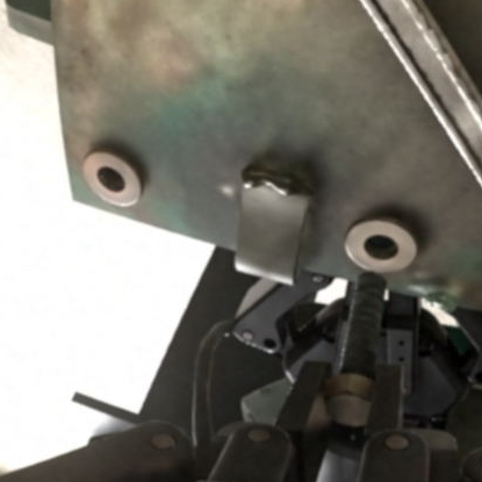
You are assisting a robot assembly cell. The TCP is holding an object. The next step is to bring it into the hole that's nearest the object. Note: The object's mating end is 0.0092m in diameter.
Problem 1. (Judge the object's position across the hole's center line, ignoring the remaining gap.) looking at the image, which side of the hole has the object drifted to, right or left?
left
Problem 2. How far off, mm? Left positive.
0.6 mm
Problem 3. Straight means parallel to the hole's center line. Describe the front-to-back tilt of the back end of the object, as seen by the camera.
Leaning toward the camera
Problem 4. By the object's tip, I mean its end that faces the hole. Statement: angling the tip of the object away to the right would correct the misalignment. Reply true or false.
true
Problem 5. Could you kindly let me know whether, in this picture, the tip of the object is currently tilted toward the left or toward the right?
The tip is tilted toward the left.
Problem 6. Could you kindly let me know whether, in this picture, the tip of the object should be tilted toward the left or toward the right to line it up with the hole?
The tip should be tilted toward the right.
